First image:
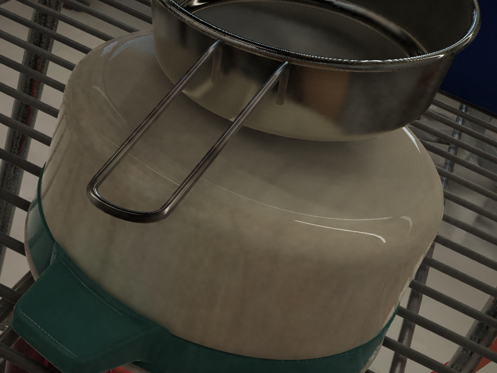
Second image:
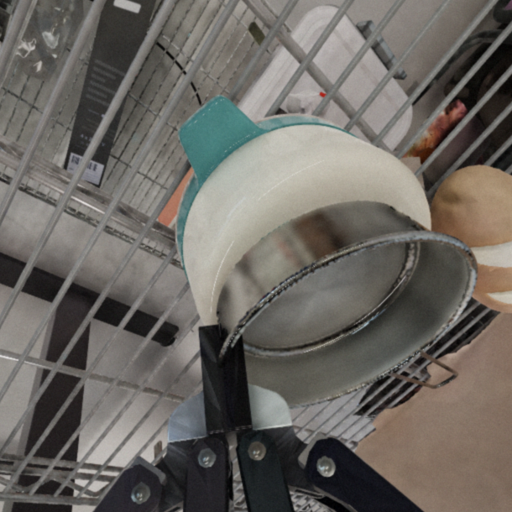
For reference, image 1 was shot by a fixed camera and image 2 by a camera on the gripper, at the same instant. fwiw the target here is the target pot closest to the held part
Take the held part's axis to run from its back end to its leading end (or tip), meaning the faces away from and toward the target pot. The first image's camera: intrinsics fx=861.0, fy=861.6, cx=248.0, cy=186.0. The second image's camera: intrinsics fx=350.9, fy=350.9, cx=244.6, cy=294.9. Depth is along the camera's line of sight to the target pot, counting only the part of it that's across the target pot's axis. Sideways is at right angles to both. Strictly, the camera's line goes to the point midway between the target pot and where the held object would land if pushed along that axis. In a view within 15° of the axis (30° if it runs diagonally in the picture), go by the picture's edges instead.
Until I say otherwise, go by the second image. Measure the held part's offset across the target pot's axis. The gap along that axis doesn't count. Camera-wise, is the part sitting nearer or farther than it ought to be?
nearer

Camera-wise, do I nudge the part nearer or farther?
farther

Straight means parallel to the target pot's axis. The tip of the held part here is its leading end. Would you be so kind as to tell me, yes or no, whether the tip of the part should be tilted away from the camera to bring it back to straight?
Yes

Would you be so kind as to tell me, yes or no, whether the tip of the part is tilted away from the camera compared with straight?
No

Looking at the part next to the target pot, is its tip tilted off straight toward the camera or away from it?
Its tip is tilted off toward the camera.

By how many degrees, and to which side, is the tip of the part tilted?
6° to the right

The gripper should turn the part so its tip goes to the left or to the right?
So the tip goes to the left.

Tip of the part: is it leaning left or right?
Right.

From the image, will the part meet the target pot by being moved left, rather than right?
No

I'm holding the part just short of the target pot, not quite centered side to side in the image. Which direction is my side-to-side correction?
Rightward.

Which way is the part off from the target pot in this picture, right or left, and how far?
Left, 4.3 mm
